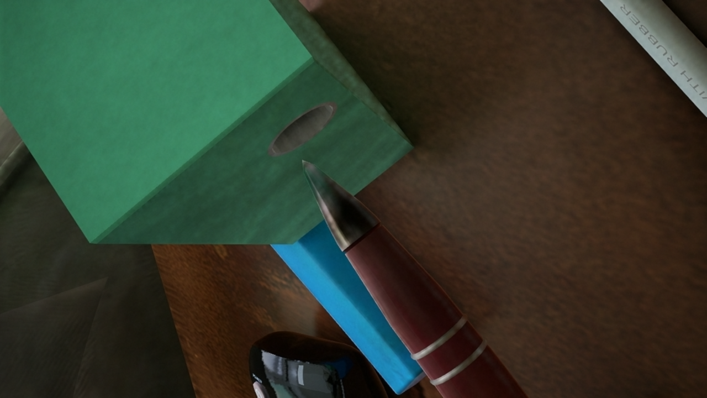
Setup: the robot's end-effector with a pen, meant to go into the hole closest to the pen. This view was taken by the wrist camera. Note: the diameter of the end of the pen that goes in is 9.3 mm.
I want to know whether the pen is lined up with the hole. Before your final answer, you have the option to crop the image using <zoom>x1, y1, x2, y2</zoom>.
<zoom>240, 70, 510, 340</zoom>
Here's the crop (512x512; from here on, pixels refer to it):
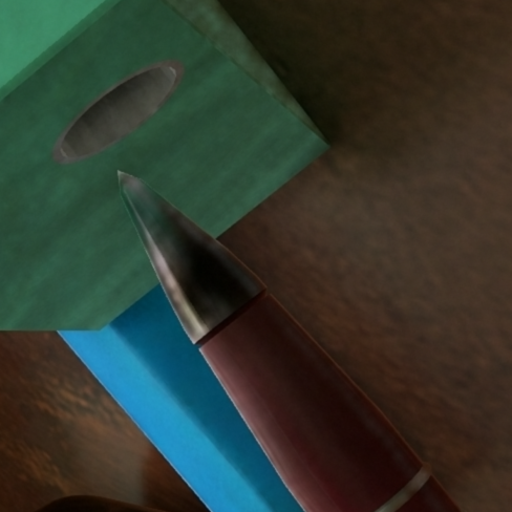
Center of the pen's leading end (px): [117, 170]
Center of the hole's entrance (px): [118, 112]
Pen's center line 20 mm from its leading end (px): [255, 348]
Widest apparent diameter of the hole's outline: 141 px
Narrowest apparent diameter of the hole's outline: 43 px
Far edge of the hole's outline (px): [130, 129]
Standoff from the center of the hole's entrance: 2.7 mm
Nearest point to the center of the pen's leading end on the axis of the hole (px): [137, 137]
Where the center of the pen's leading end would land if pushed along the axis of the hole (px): [100, 146]
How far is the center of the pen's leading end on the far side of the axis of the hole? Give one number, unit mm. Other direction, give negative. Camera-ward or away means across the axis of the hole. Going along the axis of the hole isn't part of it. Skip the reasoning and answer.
4.6
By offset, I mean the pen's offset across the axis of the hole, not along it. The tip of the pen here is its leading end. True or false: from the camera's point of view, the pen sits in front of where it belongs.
False
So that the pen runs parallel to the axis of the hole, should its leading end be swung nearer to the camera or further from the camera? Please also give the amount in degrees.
7 degrees further
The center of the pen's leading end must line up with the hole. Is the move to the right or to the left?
Right
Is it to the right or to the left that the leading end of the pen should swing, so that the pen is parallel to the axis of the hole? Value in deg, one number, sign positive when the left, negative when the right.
-1
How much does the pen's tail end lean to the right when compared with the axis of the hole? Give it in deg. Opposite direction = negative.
1
